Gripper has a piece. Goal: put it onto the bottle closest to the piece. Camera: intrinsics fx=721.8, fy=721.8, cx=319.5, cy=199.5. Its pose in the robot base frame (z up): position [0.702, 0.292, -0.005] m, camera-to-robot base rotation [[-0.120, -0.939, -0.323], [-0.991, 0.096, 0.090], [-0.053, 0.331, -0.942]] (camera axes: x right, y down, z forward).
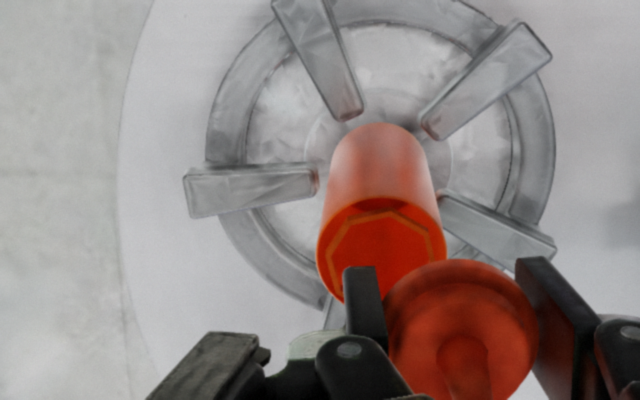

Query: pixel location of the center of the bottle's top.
(381, 264)
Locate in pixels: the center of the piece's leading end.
(453, 331)
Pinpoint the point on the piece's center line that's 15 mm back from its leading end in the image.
(466, 366)
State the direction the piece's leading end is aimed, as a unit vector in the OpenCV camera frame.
[0.00, -0.28, 0.96]
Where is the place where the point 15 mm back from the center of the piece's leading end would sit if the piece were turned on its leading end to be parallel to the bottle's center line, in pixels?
(462, 369)
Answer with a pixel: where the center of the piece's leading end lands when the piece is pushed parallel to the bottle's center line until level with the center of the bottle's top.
(438, 271)
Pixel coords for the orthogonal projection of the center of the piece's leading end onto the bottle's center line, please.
(385, 323)
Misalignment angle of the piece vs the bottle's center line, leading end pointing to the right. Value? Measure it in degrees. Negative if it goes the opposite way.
-4
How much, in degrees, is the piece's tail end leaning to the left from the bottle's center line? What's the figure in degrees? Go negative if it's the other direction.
-4
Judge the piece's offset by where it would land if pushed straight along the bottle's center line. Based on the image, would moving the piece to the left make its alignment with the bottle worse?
No
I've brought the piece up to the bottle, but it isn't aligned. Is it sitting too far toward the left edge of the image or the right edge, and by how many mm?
The right edge, 14.4 mm
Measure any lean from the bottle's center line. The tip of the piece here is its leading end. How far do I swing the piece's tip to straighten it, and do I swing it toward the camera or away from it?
2°, toward the camera
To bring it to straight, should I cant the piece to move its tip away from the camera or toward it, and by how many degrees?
Tip toward the camera, 2°
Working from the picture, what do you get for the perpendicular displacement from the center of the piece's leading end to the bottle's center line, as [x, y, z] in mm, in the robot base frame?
[3.4, 14.6, 0.0]
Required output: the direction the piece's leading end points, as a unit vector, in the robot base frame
[-0.04, 0.06, -1.00]
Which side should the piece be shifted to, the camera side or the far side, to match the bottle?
The camera side, 4.3 mm.
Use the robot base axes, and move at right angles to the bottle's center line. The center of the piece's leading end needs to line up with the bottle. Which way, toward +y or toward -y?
+y
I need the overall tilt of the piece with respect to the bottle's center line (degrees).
4
